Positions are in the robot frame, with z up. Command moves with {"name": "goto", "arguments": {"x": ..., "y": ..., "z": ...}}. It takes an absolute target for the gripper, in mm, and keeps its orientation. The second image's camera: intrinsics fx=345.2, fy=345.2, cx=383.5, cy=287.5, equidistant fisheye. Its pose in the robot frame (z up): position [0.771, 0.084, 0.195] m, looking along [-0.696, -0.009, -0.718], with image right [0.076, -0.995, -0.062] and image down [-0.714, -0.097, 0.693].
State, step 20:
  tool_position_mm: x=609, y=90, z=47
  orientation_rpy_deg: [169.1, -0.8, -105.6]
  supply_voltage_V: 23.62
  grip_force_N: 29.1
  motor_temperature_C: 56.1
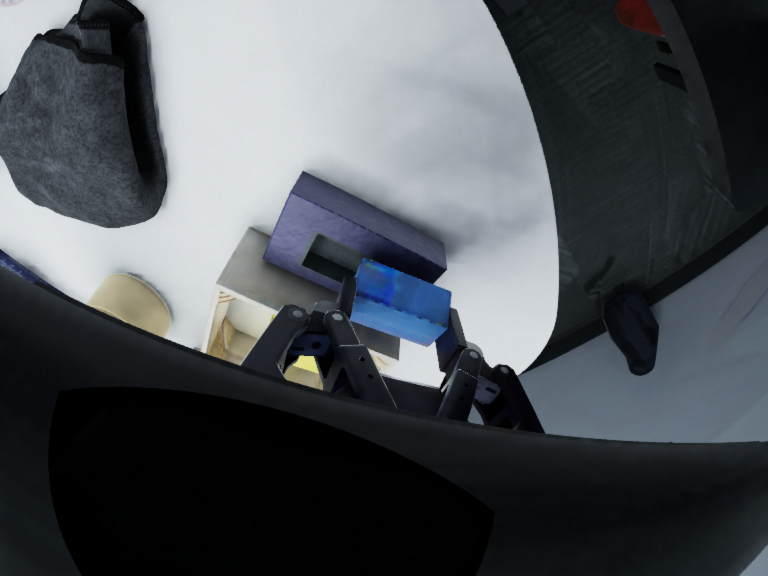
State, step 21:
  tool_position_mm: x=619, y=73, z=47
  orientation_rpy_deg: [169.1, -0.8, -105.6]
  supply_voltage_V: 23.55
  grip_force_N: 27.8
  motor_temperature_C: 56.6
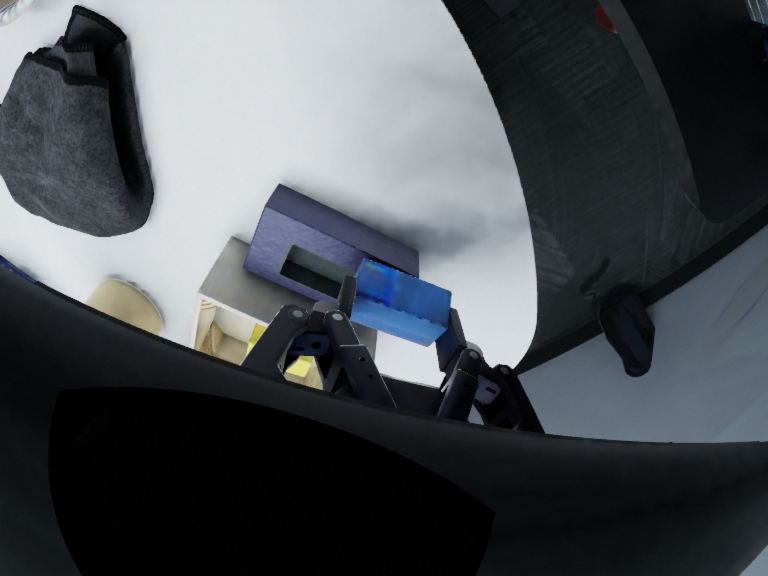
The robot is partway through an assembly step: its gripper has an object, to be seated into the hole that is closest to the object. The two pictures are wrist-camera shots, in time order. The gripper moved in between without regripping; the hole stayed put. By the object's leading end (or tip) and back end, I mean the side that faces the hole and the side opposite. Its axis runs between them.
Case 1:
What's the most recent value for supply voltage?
23.55 V
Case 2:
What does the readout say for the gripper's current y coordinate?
73 mm
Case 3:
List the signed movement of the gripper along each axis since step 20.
x=10, y=-17, z=0
